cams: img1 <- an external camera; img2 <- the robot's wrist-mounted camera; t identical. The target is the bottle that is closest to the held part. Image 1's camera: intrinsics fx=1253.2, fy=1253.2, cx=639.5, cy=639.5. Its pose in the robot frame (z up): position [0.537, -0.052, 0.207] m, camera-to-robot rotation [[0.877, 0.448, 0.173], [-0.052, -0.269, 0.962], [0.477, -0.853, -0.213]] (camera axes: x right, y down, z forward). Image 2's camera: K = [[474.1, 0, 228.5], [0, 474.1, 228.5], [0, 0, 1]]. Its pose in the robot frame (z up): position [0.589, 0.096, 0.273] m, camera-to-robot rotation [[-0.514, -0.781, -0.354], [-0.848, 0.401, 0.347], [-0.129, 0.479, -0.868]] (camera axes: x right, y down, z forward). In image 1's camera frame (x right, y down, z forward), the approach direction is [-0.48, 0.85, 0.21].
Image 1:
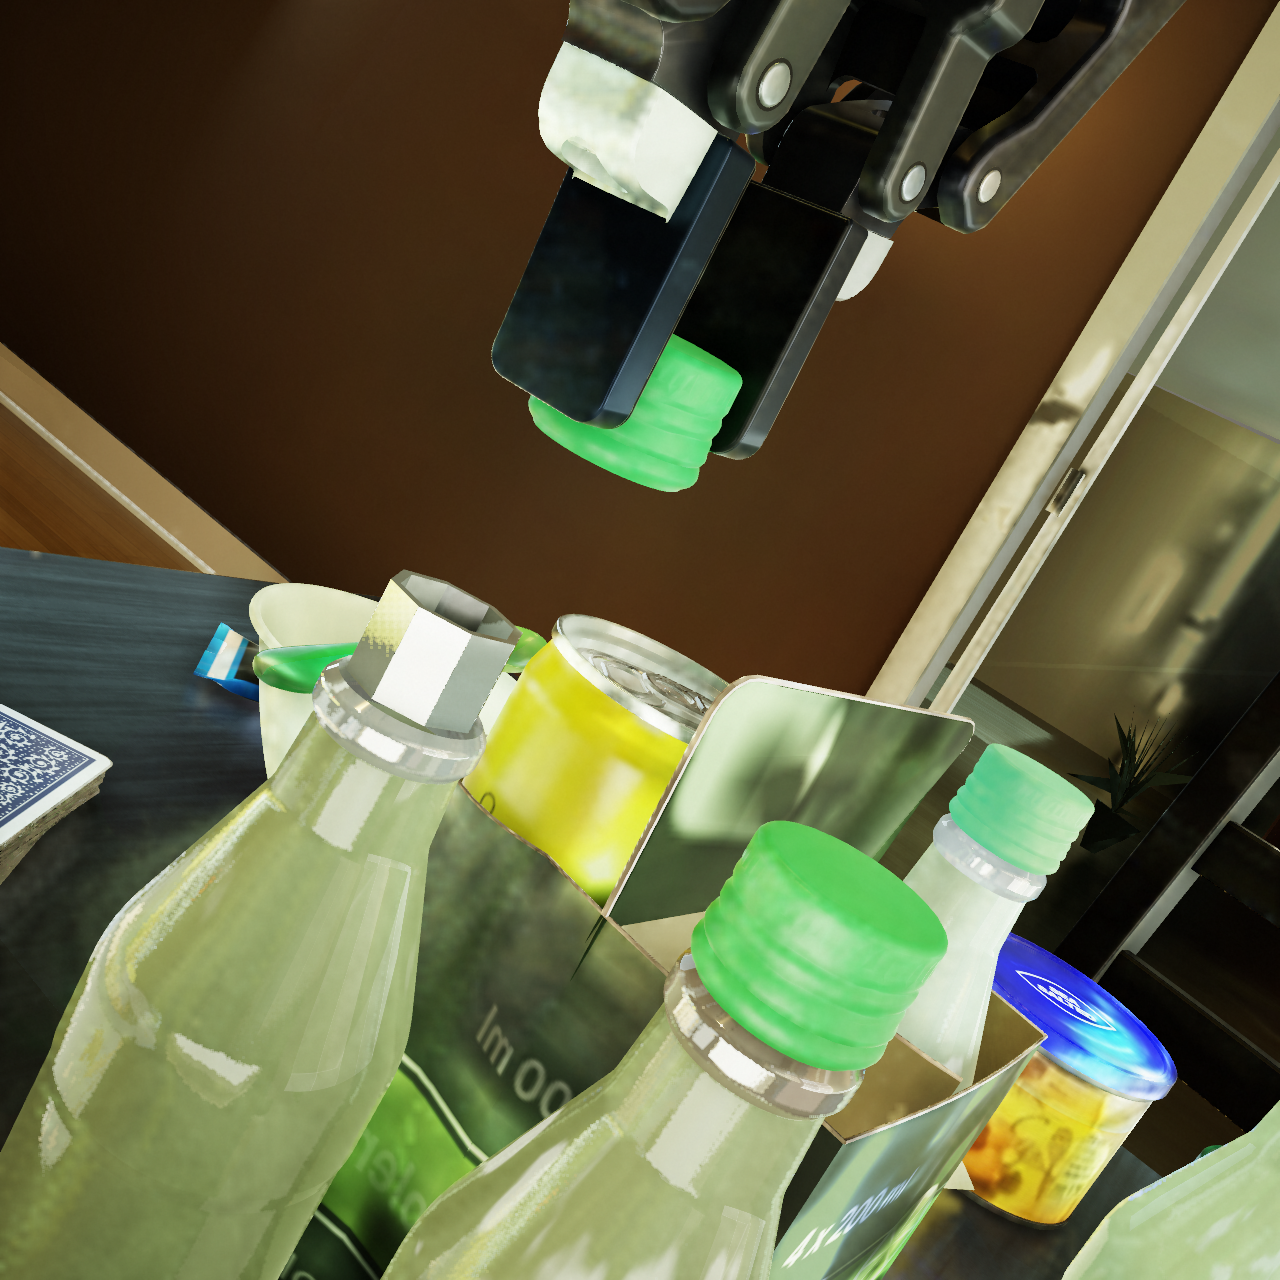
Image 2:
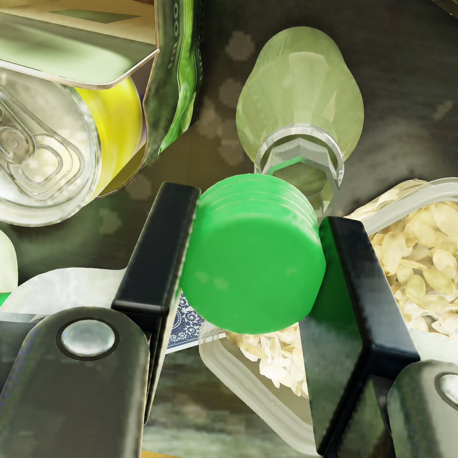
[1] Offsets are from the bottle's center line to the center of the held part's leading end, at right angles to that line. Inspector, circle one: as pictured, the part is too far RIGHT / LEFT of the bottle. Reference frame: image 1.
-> Right
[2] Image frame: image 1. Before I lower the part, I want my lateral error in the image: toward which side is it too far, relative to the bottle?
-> The right.
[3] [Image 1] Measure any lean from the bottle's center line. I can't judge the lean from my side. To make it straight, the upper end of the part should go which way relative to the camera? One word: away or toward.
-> away
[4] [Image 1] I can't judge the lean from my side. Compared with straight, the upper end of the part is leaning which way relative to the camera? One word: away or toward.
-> toward
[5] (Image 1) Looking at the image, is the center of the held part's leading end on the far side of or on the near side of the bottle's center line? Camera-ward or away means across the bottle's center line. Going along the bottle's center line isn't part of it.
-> Far side
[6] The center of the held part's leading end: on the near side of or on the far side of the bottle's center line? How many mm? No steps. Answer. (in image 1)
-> 6.4 mm to the far side
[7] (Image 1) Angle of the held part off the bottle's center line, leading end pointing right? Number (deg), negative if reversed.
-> 3
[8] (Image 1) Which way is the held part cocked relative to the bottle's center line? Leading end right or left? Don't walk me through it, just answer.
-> Right
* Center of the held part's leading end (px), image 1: [606, 453]
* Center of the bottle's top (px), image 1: [458, 606]
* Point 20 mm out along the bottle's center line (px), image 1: [523, 481]
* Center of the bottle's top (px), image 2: [298, 194]
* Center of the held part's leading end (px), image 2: [252, 229]
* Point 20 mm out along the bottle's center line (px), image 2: [298, 231]
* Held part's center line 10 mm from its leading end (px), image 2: [252, 255]
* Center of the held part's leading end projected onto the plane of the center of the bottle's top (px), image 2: [261, 176]
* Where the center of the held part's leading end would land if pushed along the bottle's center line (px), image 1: [516, 624]
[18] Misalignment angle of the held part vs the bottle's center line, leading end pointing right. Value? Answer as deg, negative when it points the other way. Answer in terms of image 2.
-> -5
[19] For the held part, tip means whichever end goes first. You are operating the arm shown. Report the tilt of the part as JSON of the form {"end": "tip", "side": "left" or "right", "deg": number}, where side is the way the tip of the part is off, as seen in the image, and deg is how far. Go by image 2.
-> {"end": "tip", "side": "left", "deg": 5}
